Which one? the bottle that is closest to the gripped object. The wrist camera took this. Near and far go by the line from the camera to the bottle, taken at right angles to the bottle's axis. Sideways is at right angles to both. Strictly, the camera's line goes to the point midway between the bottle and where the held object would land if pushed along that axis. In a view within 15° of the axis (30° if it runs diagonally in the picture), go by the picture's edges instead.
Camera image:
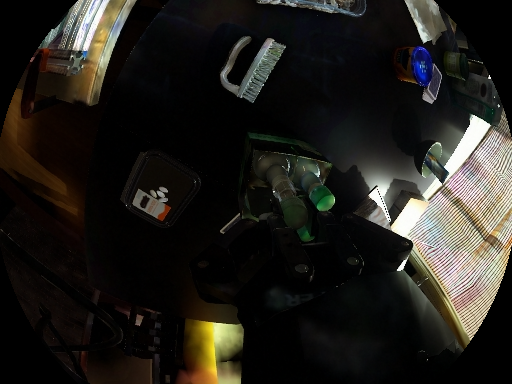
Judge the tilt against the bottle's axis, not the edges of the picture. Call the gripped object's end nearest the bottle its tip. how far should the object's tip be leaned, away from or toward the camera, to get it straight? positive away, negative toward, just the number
-18°
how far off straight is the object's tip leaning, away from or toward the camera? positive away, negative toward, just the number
+18°
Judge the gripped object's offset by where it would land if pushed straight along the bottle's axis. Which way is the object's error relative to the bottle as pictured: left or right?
Left
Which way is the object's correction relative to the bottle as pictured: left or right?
Right
